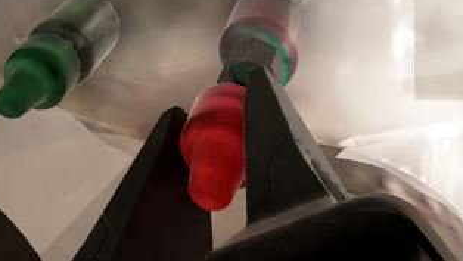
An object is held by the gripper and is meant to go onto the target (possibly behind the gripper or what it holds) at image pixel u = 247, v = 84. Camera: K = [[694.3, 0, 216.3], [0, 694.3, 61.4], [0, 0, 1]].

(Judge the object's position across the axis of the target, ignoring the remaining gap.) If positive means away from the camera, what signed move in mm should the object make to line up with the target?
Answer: -2.0 mm

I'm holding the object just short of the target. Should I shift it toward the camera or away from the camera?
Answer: I should shift it toward the camera.

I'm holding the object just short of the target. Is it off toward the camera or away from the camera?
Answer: It's off away from the camera.
